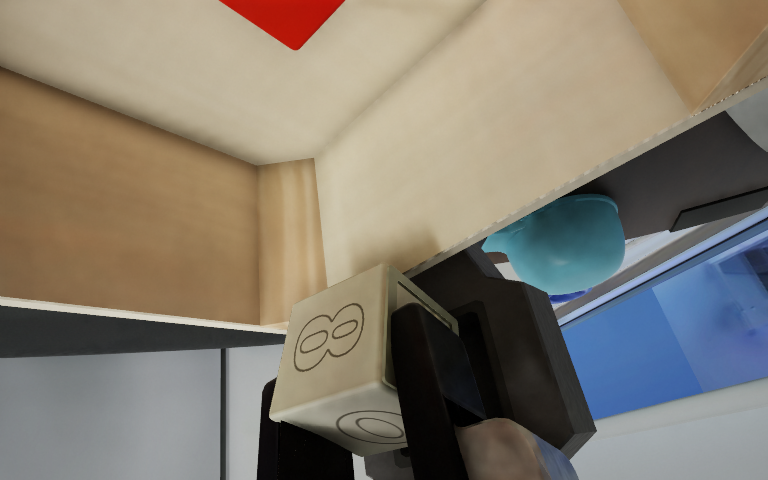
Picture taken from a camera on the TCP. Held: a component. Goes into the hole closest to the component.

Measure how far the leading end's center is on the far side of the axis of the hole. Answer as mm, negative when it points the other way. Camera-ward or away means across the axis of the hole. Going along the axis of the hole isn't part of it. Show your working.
Leading end at (410, 387), hole at (438, 384)
Gap along the axis ≈ 15.3 mm
Pushed straight in, it lands at (444, 389)
Its miss has a component of 6.1 px to the near side
Scale that way ≈ 3.07 px/mm
Offset = 6.1 / 3.07 = 2.0 mm
Answer: -2.0
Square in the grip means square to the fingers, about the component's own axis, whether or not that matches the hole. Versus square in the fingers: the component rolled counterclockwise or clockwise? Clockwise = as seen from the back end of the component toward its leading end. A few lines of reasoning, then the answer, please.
Across its leading end, its midline runs from (409, 336) to (410, 448)
Square in the fingers, that would run from (402, 340) to (419, 445)
So it's rolled about 10° clockwise
Answer: Clockwise
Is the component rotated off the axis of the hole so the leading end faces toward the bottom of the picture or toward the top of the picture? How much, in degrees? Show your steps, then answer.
Leading end at (410, 387)
20 mm back along its center line: (358, 354)
If it were straight, that would be at (353, 384)
The difference has a component of 31.1 px toward the top of the picture
At about 4.77 px/mm, that's 31.1 / 4.77 = 6.5 mm
Its back end leans asin(6.5 / 20) = 19° that way, so its leading end points toward the bottom of the picture
Answer: Down, 19°
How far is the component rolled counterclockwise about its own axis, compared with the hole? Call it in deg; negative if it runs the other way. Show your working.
Across its leading end, its midline runs from (409, 336) to (410, 448)
Matched to the hole, that would run from (410, 336) to (410, 448)
So it's rolled about 1° counterclockwise
Answer: +1
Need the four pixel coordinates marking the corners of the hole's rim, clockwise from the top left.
(383, 346), (475, 309), (510, 435), (401, 458)
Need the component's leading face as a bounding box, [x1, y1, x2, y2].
[358, 319, 470, 459]
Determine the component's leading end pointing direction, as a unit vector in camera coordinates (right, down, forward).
[0.60, 0.56, 0.57]
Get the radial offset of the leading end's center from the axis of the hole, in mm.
2.3 mm
